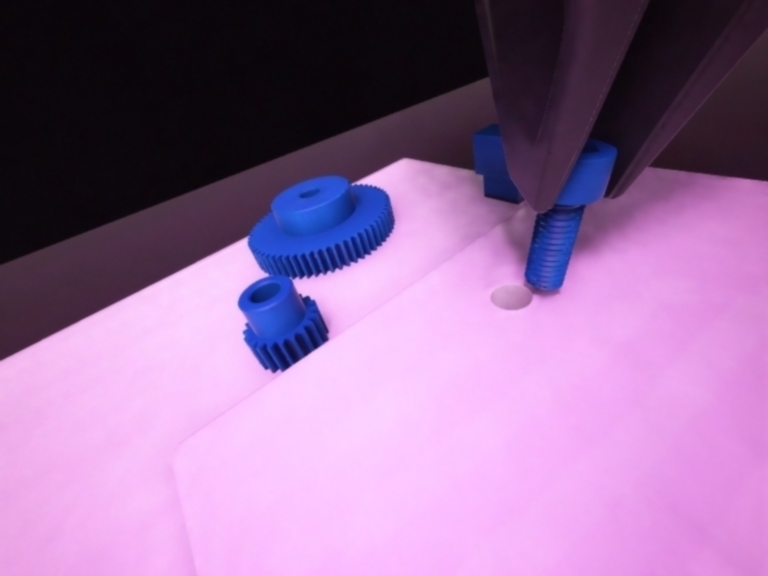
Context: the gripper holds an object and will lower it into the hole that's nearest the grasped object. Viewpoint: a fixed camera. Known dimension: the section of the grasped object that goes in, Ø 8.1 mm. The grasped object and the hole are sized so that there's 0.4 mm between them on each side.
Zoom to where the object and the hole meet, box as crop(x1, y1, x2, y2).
crop(420, 150, 650, 380)
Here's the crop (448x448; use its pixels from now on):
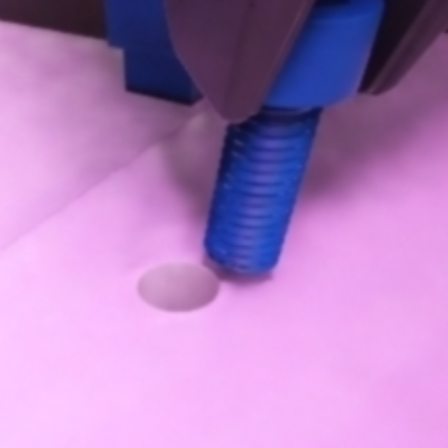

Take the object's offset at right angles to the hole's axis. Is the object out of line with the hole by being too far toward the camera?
No

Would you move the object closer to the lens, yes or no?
Yes

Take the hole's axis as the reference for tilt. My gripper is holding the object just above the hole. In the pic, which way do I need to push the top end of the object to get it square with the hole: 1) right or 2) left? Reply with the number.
2

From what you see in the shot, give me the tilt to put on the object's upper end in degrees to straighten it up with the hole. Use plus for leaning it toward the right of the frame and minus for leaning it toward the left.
-8.2°

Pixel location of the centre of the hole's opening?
[177, 284]

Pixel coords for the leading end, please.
[240, 251]

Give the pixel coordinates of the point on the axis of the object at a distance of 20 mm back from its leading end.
[281, 83]

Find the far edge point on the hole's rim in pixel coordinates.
[179, 260]

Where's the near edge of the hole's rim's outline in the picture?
[175, 310]

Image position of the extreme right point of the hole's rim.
[218, 285]

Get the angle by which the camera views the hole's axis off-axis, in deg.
49.0 degrees

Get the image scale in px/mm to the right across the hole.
9.0

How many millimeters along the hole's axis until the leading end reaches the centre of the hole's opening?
3.4 mm

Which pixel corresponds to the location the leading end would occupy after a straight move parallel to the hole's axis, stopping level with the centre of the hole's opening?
[238, 274]

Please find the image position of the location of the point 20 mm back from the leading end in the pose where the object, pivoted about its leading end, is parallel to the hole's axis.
[249, 87]
